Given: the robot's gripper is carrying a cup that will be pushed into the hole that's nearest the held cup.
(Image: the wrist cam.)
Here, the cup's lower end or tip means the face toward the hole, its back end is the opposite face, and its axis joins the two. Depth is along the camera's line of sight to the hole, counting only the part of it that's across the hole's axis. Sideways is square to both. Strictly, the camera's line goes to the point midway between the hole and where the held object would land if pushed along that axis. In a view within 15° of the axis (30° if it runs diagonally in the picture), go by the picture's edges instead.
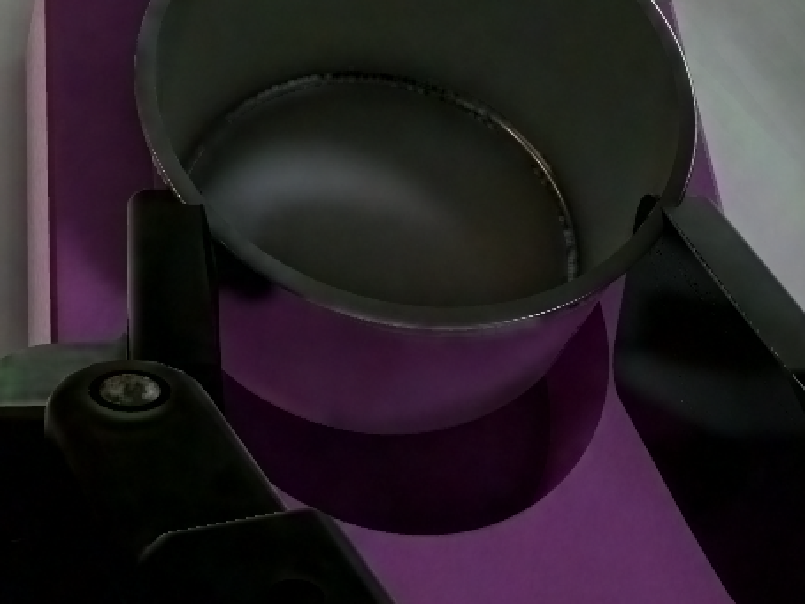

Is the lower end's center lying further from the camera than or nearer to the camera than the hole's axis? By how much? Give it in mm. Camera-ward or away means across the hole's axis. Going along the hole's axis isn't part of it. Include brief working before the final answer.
Lower end at [370, 245], hole at [393, 316]
Gap along the axis ≈ 8.1 mm
Pushed straight in, it lands at [351, 278]
Its miss has a component of 10.8 px further from the camera
Scale that way ≈ 7.29 px/mm
Offset = 10.8 / 7.29 = 1.5 mm
Answer: 1.5 mm further
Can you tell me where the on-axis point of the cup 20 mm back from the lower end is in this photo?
[399, 142]
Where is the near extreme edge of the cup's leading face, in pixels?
[268, 409]
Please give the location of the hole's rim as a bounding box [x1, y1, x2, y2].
[171, 125, 608, 535]
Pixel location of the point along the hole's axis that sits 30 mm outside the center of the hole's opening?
[479, 183]
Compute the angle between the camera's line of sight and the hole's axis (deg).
32
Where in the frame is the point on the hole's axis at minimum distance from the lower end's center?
[414, 284]
